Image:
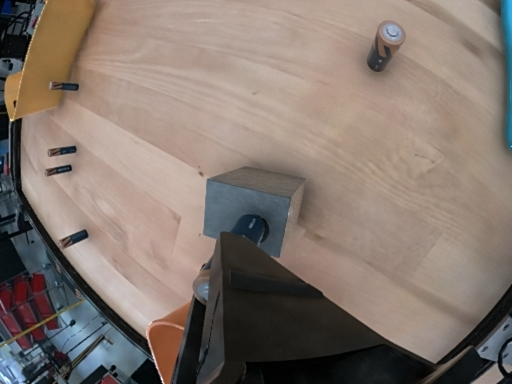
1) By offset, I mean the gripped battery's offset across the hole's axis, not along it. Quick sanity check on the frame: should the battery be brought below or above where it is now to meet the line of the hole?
Below
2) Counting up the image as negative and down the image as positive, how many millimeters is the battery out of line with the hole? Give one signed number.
-2.6 mm
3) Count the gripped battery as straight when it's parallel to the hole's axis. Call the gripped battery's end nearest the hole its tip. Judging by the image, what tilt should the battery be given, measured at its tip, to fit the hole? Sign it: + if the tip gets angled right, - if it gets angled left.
6°
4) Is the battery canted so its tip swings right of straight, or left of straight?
Left
